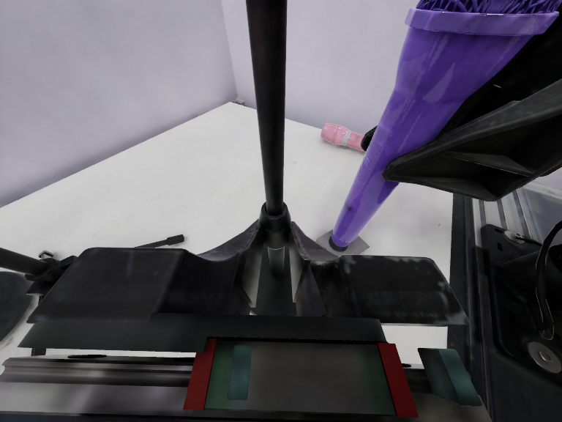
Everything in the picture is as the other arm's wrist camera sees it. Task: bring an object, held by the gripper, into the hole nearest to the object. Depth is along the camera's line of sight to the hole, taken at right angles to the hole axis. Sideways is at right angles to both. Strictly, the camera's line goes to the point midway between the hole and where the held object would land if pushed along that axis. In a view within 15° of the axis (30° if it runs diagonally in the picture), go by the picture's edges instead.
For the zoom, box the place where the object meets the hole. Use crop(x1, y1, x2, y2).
crop(280, 190, 380, 290)
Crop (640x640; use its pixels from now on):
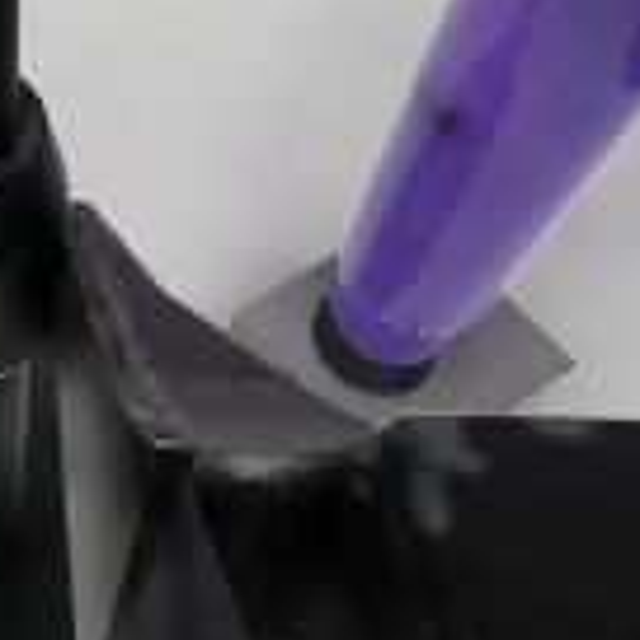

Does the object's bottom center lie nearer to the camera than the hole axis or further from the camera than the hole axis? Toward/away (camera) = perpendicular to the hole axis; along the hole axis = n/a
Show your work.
Bottom at (387, 314), hole at (373, 338)
Gap along the axis ≈ 4.3 mm
Pushed straight in, it lands at (382, 323)
Its miss has a component of 17.2 px further from the camera
Scale that way ≈ 3.81 px/mm
Offset = 17.2 / 3.81 = 4.5 mm
Final answer: further

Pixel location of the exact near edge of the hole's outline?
(345, 383)

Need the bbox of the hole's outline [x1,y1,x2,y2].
[311, 285, 436, 395]

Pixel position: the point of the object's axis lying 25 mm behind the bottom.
(422, 255)

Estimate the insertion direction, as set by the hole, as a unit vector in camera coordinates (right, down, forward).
[0.00, 0.61, 0.79]

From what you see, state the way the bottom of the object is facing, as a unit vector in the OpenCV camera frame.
[0.00, 0.61, 0.80]

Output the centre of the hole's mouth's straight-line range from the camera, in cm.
25.3 cm

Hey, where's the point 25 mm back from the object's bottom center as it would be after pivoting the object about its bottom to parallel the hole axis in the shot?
(423, 255)

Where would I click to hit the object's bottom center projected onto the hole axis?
(378, 329)
